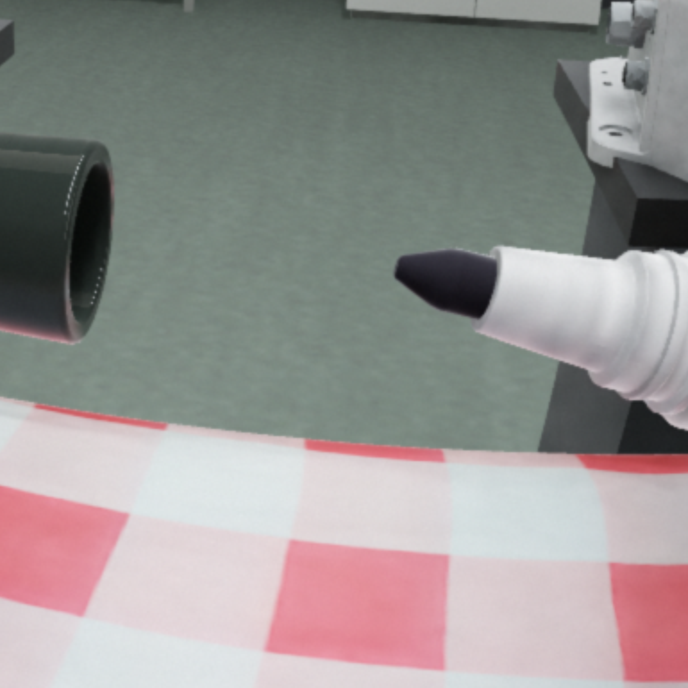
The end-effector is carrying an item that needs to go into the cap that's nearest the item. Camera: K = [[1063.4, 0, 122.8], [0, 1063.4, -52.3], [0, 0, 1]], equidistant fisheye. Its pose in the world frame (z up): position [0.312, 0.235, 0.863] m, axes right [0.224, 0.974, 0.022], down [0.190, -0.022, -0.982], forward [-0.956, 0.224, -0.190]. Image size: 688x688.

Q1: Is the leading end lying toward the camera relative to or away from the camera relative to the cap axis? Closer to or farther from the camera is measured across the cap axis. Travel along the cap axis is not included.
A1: Away

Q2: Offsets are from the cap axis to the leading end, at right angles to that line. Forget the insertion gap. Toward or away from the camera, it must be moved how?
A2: Toward the camera

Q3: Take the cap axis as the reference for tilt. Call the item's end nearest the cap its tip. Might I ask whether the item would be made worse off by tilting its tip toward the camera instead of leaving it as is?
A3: Yes

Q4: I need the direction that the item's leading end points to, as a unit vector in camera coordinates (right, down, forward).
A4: [-0.96, -0.26, 0.14]

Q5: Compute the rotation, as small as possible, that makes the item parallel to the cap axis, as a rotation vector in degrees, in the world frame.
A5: [11, -5, -2]

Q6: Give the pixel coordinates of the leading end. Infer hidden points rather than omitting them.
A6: (396, 266)

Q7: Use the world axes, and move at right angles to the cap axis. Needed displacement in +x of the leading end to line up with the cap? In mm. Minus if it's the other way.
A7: +1.8

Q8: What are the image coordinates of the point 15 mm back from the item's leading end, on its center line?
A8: (570, 307)

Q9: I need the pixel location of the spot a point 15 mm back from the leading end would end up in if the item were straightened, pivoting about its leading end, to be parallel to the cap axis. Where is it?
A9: (581, 277)

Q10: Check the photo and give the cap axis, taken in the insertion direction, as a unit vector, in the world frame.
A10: [-0.43, -0.90, 0.00]

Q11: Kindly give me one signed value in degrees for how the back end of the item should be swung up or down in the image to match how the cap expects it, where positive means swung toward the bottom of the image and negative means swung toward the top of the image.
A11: -10°

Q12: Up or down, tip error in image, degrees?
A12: Up 10°

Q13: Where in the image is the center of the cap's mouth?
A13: (91, 242)

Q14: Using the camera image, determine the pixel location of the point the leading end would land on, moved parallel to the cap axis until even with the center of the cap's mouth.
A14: (97, 236)

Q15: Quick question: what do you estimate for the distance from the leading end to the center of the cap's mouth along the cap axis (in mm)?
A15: 23.9

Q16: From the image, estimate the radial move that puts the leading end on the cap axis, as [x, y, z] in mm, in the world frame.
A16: [1.8, -0.9, 0.4]

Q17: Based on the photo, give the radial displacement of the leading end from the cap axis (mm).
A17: 2.0

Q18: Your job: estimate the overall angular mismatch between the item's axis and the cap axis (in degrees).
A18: 12
